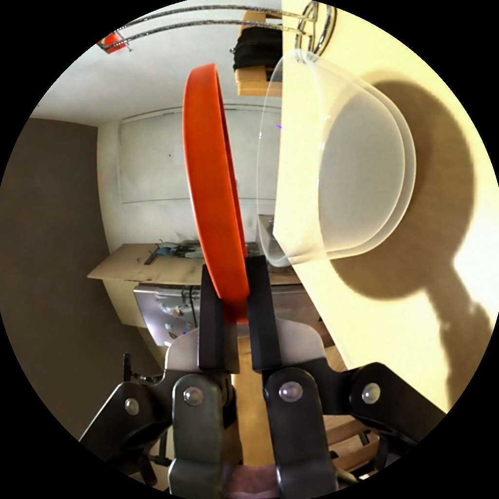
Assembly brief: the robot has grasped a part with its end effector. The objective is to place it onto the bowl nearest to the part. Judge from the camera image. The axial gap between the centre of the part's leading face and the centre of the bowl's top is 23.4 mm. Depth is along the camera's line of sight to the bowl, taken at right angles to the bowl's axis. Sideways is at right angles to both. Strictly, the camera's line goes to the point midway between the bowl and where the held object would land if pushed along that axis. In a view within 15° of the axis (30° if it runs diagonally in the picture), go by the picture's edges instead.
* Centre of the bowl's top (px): (271, 155)
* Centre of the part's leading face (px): (236, 192)
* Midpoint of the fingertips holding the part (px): (238, 275)
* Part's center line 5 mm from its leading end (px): (229, 193)
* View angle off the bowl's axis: 78°
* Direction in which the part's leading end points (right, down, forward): [0.99, -0.16, 0.01]
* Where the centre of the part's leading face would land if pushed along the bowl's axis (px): (271, 194)
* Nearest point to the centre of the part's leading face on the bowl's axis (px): (237, 153)
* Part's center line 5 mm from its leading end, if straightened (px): (229, 192)

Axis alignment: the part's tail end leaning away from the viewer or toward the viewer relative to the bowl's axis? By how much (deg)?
1° away

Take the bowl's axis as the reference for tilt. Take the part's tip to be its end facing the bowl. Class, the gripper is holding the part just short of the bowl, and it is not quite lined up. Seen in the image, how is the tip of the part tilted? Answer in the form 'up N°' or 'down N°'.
up 11°
